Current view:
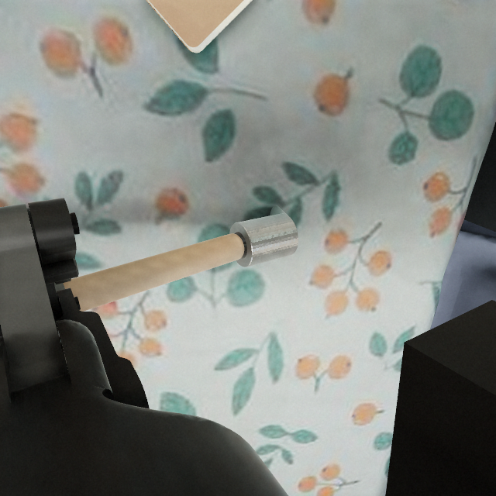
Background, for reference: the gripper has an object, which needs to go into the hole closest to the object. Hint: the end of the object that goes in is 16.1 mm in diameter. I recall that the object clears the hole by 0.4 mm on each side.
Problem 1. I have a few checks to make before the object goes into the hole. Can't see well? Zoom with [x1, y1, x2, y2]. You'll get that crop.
[160, 190, 280, 310]
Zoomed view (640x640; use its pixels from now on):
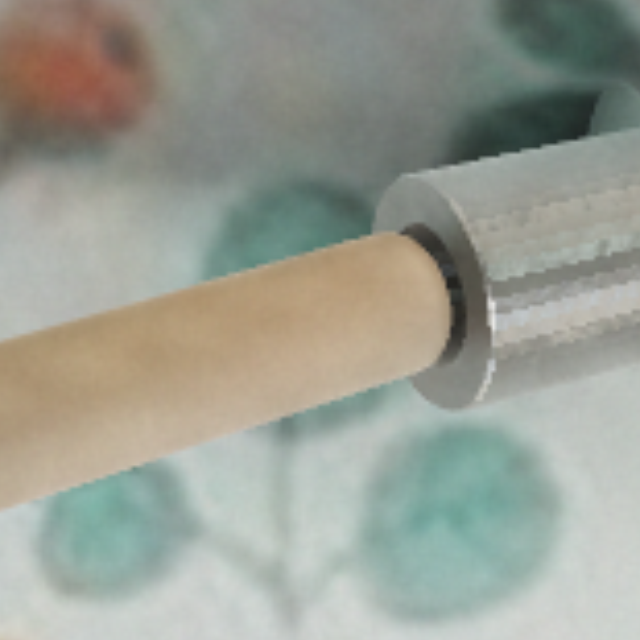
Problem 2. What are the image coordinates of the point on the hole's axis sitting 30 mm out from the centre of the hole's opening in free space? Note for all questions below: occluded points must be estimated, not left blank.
(189, 351)
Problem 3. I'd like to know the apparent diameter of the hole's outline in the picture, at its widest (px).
145 px
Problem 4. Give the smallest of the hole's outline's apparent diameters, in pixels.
67 px
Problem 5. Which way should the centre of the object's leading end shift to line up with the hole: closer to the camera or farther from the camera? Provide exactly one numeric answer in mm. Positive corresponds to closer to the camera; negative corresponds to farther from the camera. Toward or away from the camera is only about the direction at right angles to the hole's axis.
-4
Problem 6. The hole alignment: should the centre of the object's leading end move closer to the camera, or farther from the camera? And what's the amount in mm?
farther, 4 mm
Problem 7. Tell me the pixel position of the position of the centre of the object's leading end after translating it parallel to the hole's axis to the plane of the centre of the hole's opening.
(443, 289)
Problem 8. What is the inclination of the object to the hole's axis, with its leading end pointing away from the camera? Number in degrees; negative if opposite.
6
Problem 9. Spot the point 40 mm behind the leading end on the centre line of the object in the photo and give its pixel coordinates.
(116, 389)
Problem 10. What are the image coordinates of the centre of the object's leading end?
(427, 293)
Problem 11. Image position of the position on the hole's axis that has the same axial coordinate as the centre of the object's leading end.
(412, 298)
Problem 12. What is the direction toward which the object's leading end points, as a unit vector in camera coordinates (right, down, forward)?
[0.78, -0.25, 0.57]
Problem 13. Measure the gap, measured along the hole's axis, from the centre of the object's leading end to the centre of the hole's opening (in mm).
2 mm
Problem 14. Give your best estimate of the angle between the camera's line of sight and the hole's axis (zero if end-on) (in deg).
63°
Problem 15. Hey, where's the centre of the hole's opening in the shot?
(428, 294)
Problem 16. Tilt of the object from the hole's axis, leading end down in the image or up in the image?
up
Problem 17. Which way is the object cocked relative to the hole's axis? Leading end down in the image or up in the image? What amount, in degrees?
up, 3°
